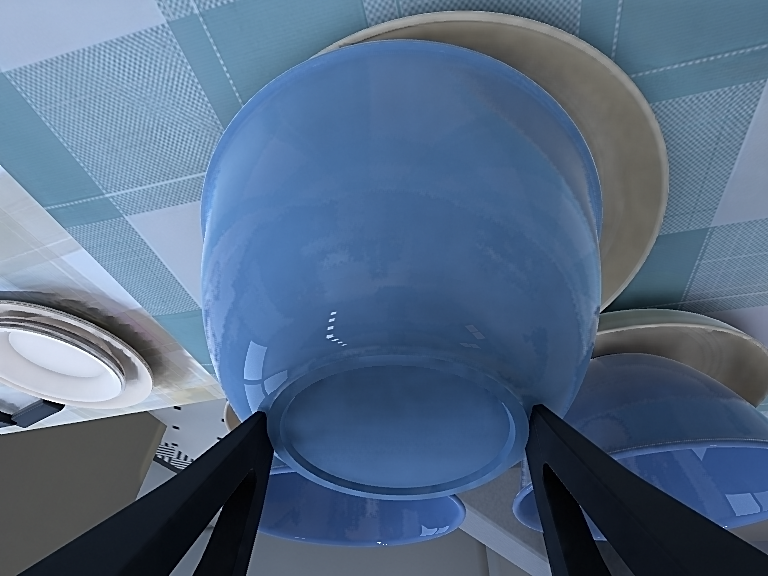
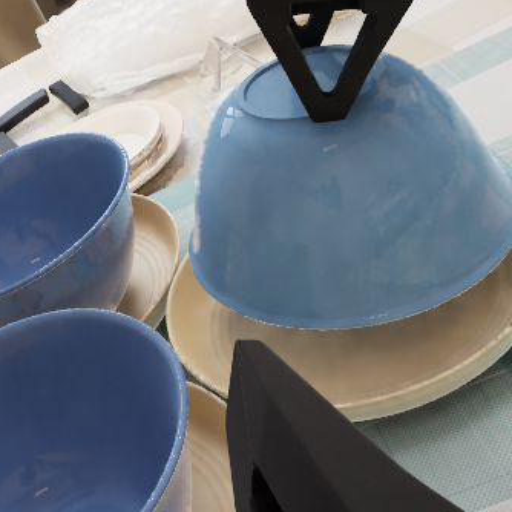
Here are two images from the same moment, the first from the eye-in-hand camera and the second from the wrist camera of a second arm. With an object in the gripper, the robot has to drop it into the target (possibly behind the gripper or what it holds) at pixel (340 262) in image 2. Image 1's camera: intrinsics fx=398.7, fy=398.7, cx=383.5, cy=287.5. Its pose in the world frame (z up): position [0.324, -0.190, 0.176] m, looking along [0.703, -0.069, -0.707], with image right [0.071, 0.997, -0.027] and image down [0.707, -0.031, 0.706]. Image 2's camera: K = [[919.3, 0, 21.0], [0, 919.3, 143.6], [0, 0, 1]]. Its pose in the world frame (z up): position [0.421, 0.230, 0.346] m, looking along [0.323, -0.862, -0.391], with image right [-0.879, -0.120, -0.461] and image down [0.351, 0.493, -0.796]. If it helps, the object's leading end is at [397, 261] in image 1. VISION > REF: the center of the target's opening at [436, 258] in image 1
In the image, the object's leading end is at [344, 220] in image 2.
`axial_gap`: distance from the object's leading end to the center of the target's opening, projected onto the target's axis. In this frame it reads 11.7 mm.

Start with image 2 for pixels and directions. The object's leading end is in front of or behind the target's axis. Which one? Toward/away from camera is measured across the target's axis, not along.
Behind
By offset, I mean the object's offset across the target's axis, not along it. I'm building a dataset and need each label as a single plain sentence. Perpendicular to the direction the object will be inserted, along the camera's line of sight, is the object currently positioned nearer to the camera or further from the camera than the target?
It is positioned further from the camera.
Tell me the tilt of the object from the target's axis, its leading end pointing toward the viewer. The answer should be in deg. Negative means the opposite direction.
-0.6
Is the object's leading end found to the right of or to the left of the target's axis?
Right
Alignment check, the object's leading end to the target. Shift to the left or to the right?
Left
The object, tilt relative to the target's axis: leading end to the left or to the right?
Left
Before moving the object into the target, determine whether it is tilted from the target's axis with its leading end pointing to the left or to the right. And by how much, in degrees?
6.5 degrees left
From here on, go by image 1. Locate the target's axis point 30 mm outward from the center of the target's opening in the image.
[440, 304]
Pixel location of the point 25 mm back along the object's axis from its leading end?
[397, 297]
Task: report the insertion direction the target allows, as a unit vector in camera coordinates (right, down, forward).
[0.03, -0.71, 0.71]
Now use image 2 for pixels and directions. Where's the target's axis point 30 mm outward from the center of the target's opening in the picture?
[321, 218]
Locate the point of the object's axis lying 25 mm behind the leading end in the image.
[334, 182]
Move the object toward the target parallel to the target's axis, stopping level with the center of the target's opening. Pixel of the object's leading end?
[351, 236]
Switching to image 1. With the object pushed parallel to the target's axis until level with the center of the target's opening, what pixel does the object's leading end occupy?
[397, 245]
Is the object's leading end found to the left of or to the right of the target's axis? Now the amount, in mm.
18 mm left
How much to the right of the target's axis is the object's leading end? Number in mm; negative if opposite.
-18
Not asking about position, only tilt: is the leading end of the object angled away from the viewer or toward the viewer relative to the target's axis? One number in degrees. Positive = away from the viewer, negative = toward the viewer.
6.5
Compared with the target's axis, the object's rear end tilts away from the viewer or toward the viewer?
Toward
